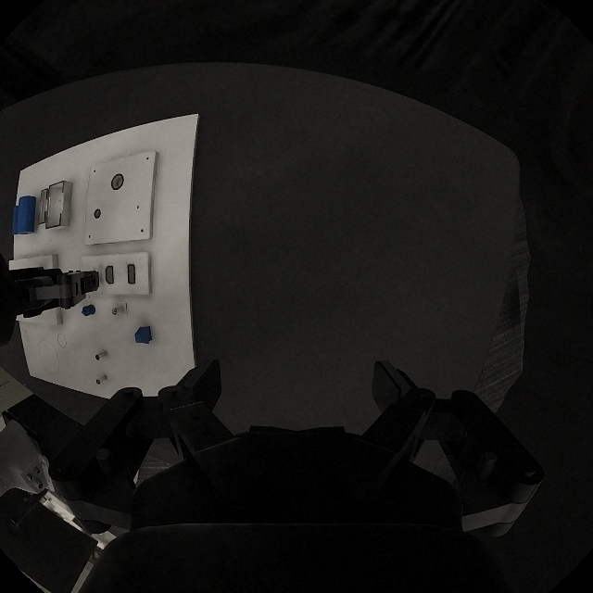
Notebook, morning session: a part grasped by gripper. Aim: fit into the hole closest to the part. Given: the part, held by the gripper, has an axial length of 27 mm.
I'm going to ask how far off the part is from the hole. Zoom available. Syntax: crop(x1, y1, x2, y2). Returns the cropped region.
crop(50, 230, 150, 330)
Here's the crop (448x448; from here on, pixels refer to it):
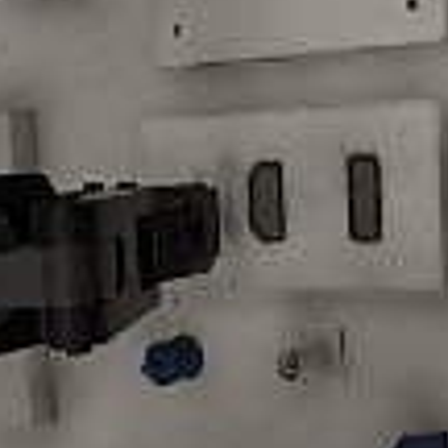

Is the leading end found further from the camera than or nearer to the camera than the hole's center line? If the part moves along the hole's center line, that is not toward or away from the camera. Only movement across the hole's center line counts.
Nearer

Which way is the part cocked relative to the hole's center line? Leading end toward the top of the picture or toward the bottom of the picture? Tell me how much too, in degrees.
Up, 1°

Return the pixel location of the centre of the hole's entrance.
(265, 201)

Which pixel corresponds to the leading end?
(208, 221)

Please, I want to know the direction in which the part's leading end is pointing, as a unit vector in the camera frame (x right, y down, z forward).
[0.00, -0.16, 0.99]

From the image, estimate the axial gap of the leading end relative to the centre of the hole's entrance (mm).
31.1 mm

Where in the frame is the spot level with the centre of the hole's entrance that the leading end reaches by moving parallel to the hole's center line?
(278, 211)
